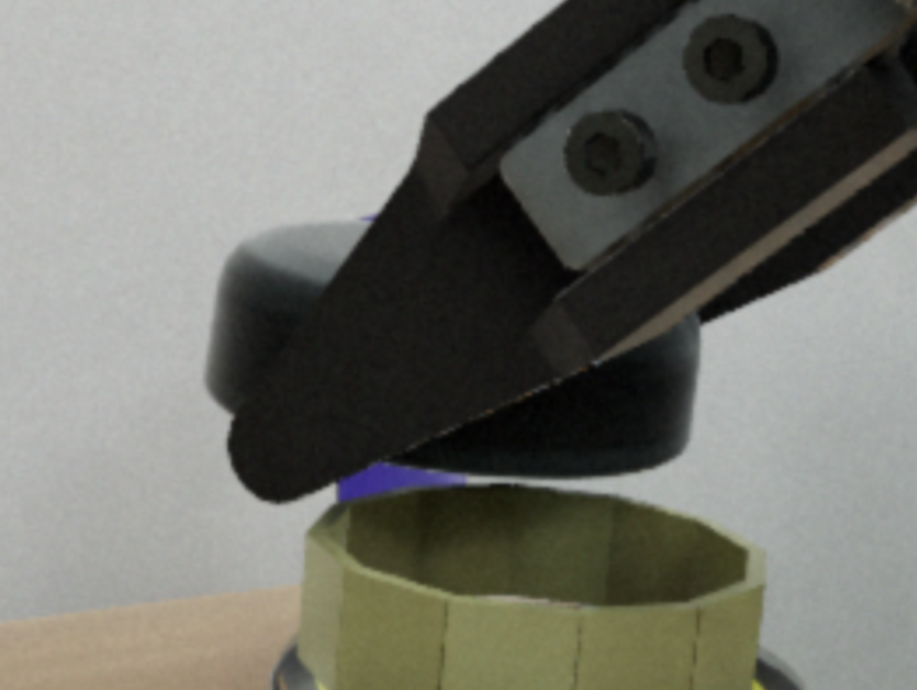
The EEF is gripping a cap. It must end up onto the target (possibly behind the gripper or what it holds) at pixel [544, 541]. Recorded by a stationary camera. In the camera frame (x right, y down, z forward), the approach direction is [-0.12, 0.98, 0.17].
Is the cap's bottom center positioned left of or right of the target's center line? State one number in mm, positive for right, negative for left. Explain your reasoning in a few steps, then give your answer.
Bottom at (451, 411), target at (544, 541)
Gap along the axis ≈ 5.3 mm
Pushed straight on, it lands at (445, 471)
Its miss has a component of 104.3 px left
Scale that way ≈ 12.44 px/mm
Offset = 104.3 / 12.44 = 8.4 mm
Final answer: -8.4
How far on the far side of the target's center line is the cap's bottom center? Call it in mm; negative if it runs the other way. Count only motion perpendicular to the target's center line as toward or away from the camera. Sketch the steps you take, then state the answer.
Bottom at (451, 411), target at (544, 541)
Gap along the axis ≈ 5.3 mm
Pushed straight on, it lands at (445, 471)
Its miss has a component of 61.3 px away from the camera
Scale that way ≈ 3.14 px/mm
Offset = 61.3 / 3.14 = 19.5 mm
Final answer: 19.5
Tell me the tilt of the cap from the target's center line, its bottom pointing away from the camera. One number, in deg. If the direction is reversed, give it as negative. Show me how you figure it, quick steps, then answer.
If it were straight, the cap would be seen about 78° from end-on
It's seen about 76° from end-on
Its upper end leans 78 - 76 = 2° towards the camera, so its bottom points away from the camera
Final answer: 2
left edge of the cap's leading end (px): (205, 379)
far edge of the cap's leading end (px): (461, 361)
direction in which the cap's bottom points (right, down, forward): [-0.16, 0.97, 0.18]
